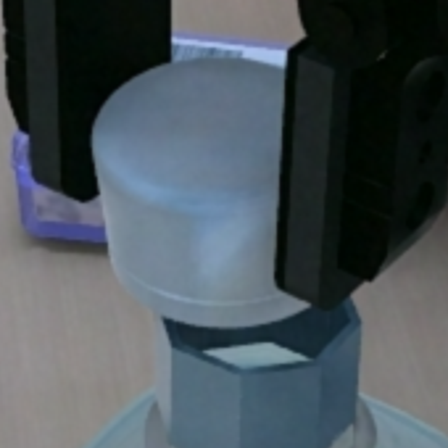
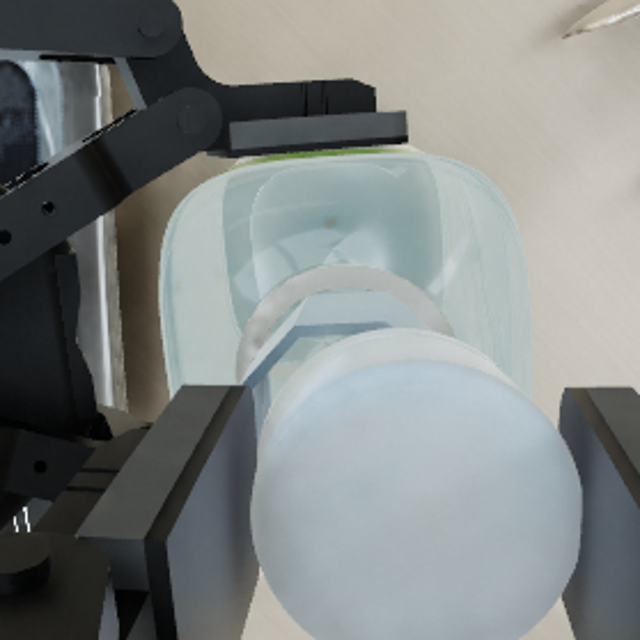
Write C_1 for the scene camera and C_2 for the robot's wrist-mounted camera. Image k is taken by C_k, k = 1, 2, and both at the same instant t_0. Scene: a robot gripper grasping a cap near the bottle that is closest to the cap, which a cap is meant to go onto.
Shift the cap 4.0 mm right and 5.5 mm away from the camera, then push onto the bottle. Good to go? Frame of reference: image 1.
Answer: Not yet. That move goes the wrong way. Swing the cap's back end 3 degrees right and 4 degrees away from the camera, pivoting on its leading end. Shift the cap 4.0 mm right and 5.5 mm towards the camera. Then push it straight on.
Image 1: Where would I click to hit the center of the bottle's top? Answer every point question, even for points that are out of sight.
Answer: [259, 310]
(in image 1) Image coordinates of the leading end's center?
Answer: [230, 246]
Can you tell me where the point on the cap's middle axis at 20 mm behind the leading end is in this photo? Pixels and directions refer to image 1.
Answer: [225, 128]
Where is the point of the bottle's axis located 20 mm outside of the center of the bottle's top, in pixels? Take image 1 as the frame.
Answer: [264, 187]
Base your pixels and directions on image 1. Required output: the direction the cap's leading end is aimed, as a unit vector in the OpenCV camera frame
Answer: [0.00, 0.76, 0.65]
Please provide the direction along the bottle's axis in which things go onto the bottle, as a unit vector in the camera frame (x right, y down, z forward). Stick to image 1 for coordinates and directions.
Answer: [-0.05, 0.81, 0.59]
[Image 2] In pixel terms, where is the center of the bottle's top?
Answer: [346, 429]
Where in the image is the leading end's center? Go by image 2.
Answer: [400, 468]
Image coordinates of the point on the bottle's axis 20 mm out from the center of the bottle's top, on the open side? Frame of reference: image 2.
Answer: [333, 499]
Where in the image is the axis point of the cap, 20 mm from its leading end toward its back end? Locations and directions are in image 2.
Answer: [400, 532]
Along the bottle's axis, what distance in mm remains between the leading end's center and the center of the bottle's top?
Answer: 6.1 mm
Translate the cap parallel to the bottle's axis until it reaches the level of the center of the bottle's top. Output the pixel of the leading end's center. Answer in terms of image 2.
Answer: [400, 448]
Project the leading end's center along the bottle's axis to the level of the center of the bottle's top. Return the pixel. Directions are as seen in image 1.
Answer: [229, 283]
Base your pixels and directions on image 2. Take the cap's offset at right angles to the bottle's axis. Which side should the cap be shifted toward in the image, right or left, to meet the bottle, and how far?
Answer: Left, 6.6 mm
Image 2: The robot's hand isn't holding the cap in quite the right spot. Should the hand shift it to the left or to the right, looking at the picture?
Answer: It should shift it to the left.
